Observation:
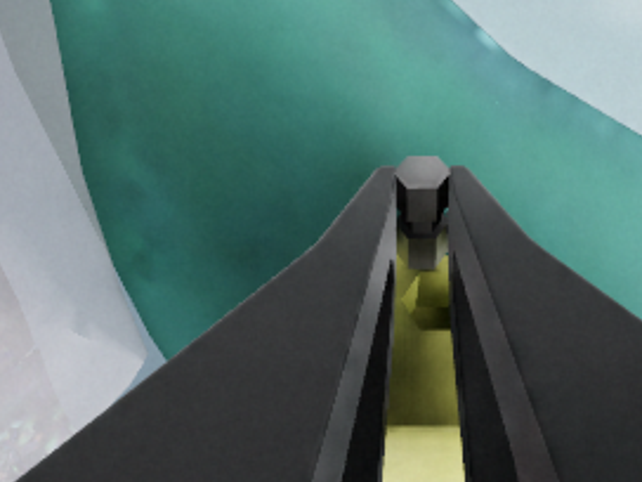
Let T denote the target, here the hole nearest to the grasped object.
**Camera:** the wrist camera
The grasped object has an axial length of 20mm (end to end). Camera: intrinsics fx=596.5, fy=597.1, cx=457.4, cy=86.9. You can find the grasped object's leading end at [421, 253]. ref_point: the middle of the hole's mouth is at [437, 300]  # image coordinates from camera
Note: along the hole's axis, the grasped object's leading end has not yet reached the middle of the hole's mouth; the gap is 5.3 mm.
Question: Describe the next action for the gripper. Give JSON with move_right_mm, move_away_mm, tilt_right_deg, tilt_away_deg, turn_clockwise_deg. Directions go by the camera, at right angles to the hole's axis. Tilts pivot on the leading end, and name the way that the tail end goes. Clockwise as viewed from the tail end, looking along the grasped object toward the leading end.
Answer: {"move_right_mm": 4.1, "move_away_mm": -6.0, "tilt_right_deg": 5, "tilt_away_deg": -8, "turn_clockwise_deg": 0}
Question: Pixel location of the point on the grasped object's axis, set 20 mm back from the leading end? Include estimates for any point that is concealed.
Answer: [422, 168]
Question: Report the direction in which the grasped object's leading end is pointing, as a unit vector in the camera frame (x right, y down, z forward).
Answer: [-0.04, 0.86, 0.51]
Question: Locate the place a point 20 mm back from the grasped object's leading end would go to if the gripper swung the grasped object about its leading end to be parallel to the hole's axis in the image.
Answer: [430, 180]
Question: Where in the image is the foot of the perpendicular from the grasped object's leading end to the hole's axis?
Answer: [439, 283]
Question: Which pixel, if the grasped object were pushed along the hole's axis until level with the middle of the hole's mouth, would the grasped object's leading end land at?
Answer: [419, 269]
